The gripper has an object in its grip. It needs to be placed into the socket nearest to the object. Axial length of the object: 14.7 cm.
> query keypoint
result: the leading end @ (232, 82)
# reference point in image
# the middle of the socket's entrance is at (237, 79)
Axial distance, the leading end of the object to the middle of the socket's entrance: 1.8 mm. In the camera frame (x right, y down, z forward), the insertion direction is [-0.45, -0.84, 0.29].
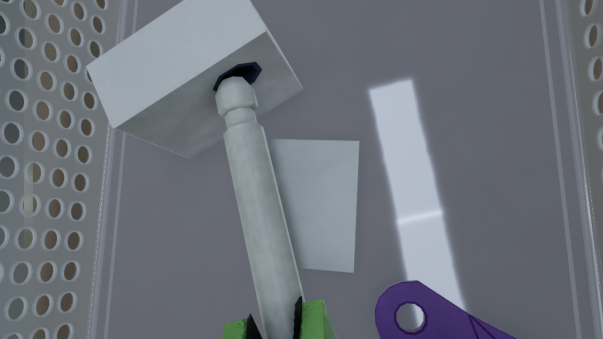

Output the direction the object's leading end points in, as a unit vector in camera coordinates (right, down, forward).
[-0.22, -0.92, 0.31]

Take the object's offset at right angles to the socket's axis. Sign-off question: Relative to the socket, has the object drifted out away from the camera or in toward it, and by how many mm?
In toward the camera, 3.3 mm

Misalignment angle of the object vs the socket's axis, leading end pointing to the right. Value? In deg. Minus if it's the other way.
14

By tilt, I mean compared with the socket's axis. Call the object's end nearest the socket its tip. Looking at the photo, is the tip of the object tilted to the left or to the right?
To the right.

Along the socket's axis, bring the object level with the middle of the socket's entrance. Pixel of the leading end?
(230, 78)

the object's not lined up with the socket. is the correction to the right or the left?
to the right

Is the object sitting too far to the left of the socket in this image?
Yes

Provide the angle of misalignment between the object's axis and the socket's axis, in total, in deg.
14°
